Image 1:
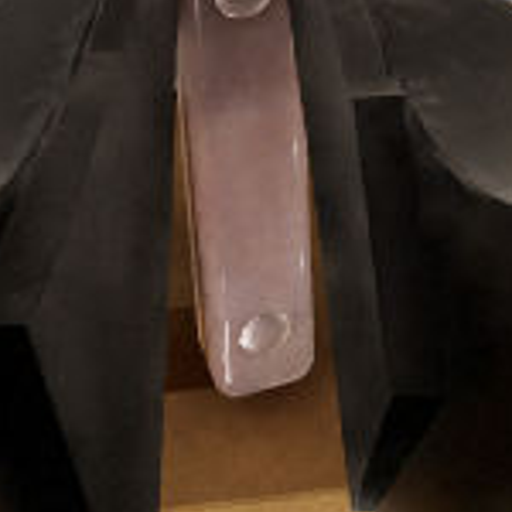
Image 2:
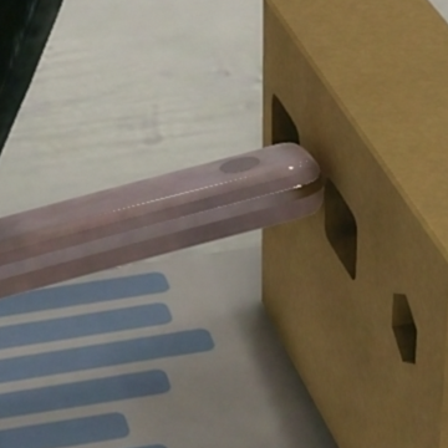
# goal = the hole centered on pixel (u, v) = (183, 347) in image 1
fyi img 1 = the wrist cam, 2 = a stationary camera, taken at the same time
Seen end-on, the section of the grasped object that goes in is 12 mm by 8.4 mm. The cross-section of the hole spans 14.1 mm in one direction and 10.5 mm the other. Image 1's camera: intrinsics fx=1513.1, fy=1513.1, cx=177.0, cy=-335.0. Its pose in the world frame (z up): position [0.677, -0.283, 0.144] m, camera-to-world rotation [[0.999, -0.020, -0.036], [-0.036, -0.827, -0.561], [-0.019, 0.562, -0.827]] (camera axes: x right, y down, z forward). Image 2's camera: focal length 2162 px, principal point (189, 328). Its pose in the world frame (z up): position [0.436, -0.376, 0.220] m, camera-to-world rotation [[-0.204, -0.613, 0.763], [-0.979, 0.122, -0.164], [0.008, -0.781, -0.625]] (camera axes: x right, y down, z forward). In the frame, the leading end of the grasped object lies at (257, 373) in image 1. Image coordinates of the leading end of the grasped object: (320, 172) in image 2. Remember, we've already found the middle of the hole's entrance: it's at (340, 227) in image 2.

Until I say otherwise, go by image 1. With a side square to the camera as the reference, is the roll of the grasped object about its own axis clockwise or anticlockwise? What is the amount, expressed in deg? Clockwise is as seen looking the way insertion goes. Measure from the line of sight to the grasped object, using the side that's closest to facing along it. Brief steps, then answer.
Across its leading end, its midline runs from (220, 384) to (295, 362)
Square to the camera, that would run from (218, 375) to (297, 371)
So it's rolled about 15° anticlockwise
Final answer: Anticlockwise, 15°
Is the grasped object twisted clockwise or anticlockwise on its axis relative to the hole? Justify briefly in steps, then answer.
Across its leading end, its midline runs from (220, 384) to (295, 362)
Matched to the hole, that would run from (218, 376) to (297, 369)
So it's rolled about 13° anticlockwise
Final answer: Anticlockwise
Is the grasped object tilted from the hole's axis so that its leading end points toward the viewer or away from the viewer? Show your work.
Leading end at (257, 373)
30 mm back along its center line: (245, 174)
If it were straight, that would be at (239, 209)
The difference has a component of 35.9 px away from the viewer
At about 8.11 px/mm, that's 35.9 / 8.11 = 4.4 mm
Its rear end leans asin(4.4 / 30) = 8° that way, so its leading end points toward the viewer
Final answer: Toward
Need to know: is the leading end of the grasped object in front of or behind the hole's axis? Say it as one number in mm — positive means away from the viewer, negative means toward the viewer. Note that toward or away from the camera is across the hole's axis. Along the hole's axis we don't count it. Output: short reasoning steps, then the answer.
Image 1: leading end at (257, 373), hole at (183, 347)
Image 2: leading end at (320, 172), hole at (340, 227)
Let g be the gap along the axis, d the offset away from image 1's camera, and s the offset to the right in image 1
s ≈ 8.2 mm
In image 1 it looks -4.1 mm out along the axis: 0.53 g + 0.85 d - 0.03 s = -4.1
In image 2 it looks 1.6 mm out along the axis: 0.96 g + 0.14 d + 0.24 s = 1.6
Solving: g = 0.3 mm, d = -4.7 mm
Final answer: -4.7
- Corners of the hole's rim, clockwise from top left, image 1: (121, 313), (238, 300), (247, 383), (124, 397)
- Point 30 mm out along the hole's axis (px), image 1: (157, 185)
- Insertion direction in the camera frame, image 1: [0.09, 0.82, 0.56]
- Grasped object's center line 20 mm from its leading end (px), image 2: (184, 208)
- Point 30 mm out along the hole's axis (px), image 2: (131, 260)
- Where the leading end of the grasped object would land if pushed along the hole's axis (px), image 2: (322, 172)
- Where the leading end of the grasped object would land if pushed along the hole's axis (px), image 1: (258, 374)
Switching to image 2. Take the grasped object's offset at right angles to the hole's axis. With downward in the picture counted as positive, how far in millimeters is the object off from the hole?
-8.1 mm
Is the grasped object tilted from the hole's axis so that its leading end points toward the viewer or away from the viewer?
Toward
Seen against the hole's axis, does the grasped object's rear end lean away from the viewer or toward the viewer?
Away
